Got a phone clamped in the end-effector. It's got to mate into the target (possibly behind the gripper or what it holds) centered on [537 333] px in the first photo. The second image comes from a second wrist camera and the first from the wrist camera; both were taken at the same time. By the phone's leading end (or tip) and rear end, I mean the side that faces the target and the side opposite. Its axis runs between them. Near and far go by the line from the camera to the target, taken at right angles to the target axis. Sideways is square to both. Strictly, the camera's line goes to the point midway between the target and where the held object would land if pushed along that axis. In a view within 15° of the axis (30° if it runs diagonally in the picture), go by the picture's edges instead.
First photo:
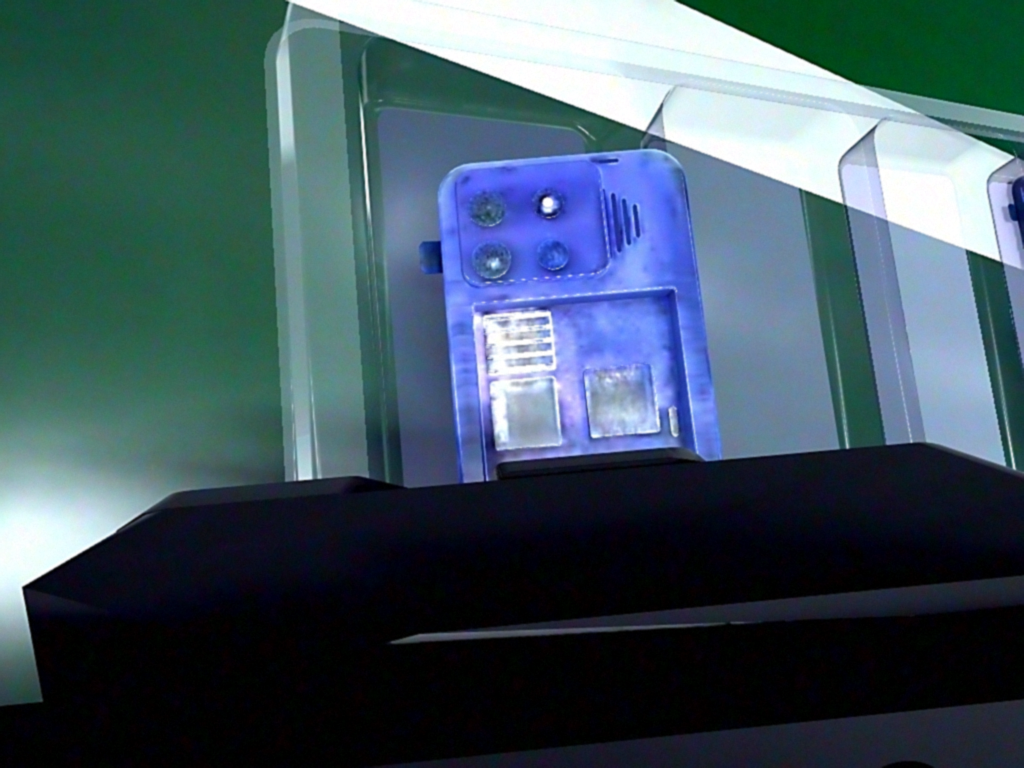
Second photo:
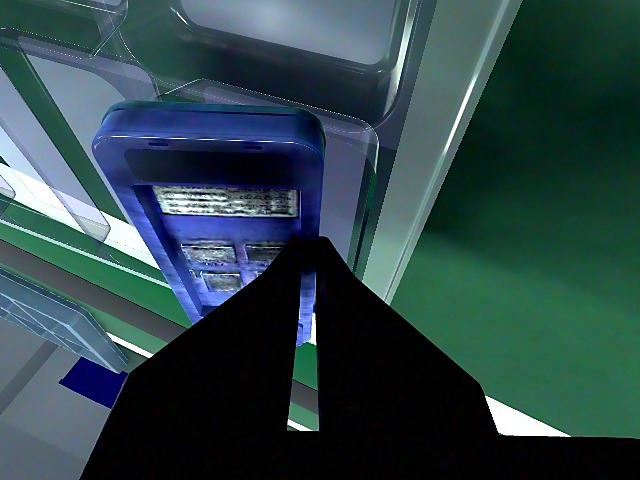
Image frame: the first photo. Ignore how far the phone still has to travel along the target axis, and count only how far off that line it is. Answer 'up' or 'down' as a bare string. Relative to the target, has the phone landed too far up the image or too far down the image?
down
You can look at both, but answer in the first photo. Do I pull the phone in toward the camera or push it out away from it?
Push it out away from the camera, 9.6 mm.
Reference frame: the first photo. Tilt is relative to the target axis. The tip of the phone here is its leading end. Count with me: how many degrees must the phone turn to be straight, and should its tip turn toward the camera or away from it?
21 degrees, toward the camera.
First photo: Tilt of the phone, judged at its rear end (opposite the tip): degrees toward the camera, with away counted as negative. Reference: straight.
21°
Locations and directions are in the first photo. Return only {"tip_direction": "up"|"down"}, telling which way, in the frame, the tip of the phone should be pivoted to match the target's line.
{"tip_direction": "up"}
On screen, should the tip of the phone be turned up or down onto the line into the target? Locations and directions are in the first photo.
up
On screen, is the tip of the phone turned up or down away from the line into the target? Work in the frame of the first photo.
down
